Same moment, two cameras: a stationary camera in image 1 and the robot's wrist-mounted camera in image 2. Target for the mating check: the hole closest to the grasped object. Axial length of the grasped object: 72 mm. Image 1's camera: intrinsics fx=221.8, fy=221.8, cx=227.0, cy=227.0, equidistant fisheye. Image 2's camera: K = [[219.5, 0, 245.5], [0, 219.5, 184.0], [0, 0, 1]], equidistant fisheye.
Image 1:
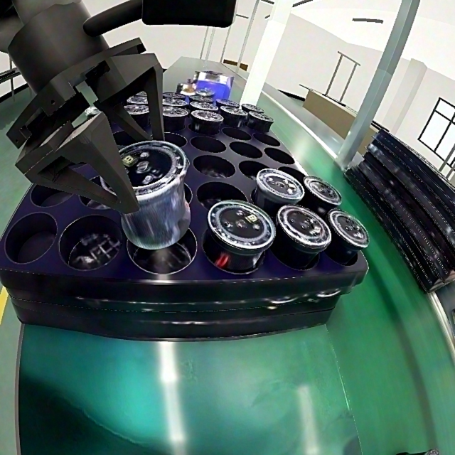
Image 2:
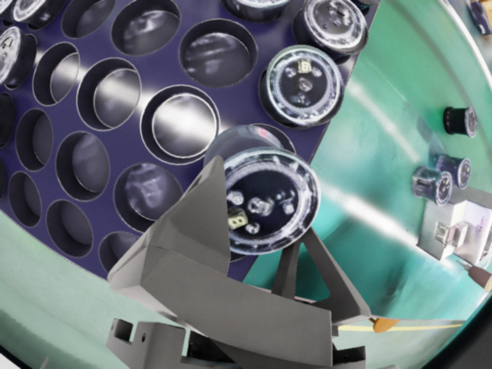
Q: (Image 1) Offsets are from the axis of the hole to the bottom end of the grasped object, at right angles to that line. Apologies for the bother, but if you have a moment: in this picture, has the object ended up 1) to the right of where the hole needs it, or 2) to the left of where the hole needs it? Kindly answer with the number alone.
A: 2

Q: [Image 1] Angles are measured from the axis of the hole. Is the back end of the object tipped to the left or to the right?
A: left

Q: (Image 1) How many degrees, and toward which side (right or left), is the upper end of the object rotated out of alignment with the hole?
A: 11° to the left

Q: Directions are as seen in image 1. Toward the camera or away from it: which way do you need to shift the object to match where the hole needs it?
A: Toward

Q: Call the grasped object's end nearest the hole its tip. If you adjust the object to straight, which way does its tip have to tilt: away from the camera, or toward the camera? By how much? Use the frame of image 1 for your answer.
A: Toward the camera, 7 degrees
